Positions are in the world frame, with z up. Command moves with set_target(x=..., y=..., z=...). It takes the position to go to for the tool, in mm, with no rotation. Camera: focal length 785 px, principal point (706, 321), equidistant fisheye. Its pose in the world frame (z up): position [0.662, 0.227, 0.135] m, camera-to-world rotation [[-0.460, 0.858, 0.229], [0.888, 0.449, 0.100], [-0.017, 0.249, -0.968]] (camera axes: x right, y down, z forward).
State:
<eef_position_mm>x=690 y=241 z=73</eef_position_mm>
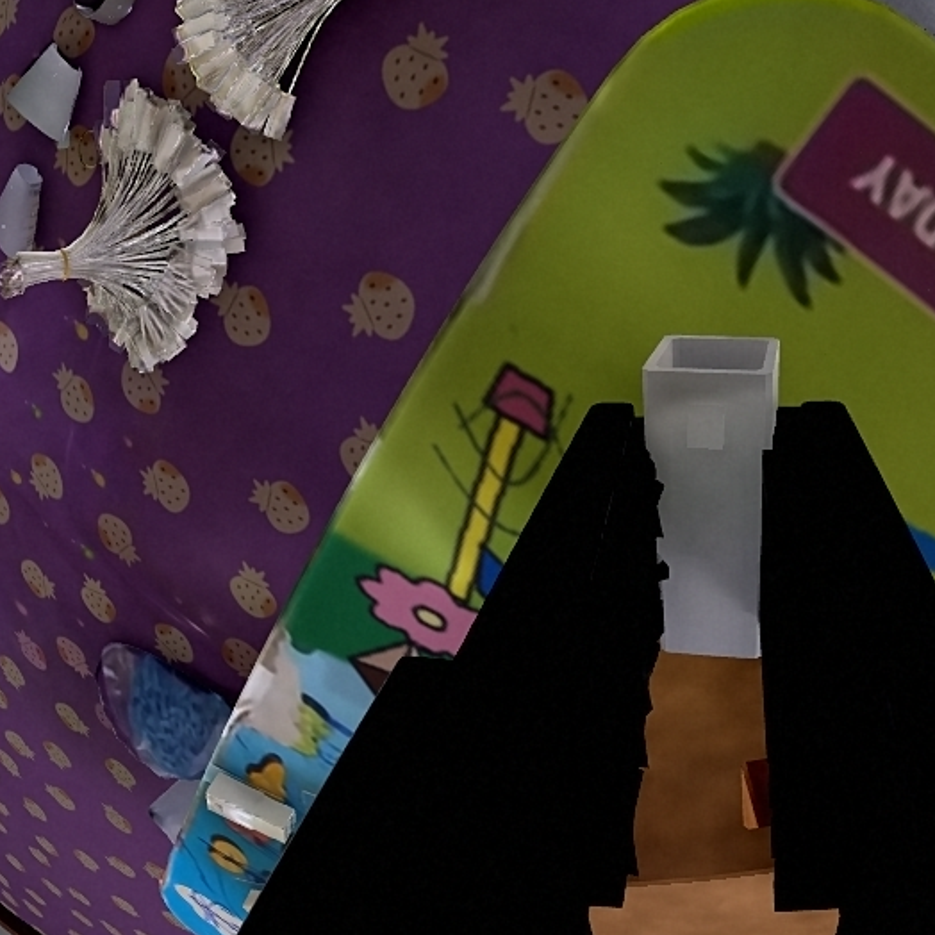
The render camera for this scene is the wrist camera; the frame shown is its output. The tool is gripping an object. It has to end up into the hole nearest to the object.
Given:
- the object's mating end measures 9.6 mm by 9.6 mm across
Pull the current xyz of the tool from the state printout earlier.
x=690 y=241 z=73
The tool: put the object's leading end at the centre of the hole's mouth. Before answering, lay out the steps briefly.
Now at x=690 y=241 z=73
Move by x=17 y=18 z=0
x: 690 + 17 = 707
y: 241 + 18 = 259
z: 73 + 0 = 73
Answer: set_target(x=707, y=259, z=73)
